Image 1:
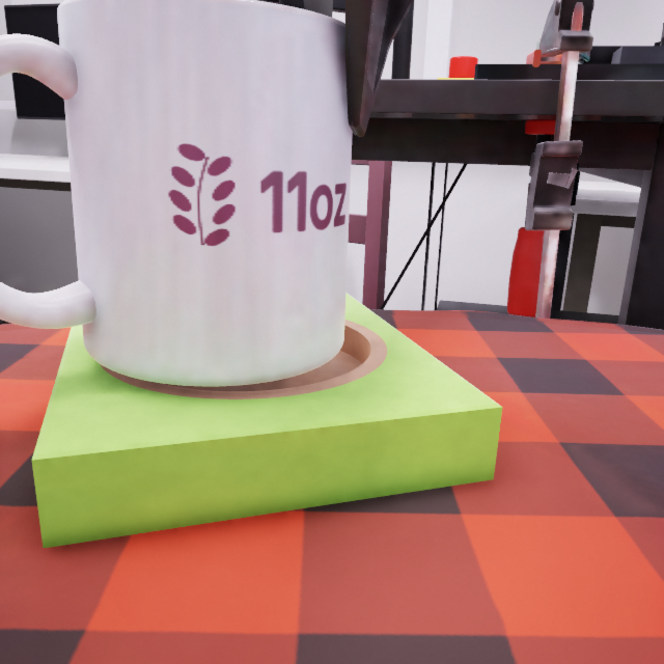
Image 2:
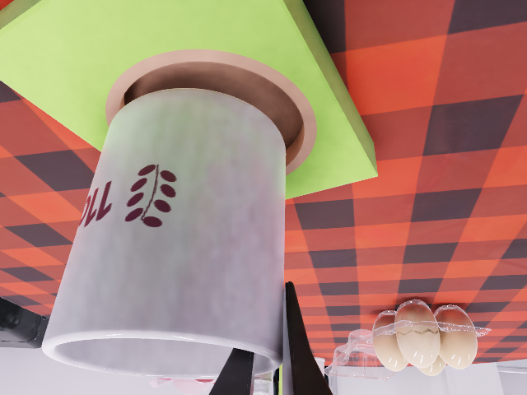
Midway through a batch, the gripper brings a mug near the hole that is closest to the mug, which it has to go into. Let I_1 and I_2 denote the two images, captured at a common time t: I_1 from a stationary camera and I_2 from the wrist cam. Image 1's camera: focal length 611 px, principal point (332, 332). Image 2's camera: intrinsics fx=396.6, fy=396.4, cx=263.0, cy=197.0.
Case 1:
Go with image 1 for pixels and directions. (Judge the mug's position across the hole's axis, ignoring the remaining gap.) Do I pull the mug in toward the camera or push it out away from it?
Push it out away from the camera, 4.9 mm.
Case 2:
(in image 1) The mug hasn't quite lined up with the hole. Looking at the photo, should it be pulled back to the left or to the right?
It should be pulled back to the right.
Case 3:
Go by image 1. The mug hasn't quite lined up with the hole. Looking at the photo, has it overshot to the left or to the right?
It has overshot to the left.
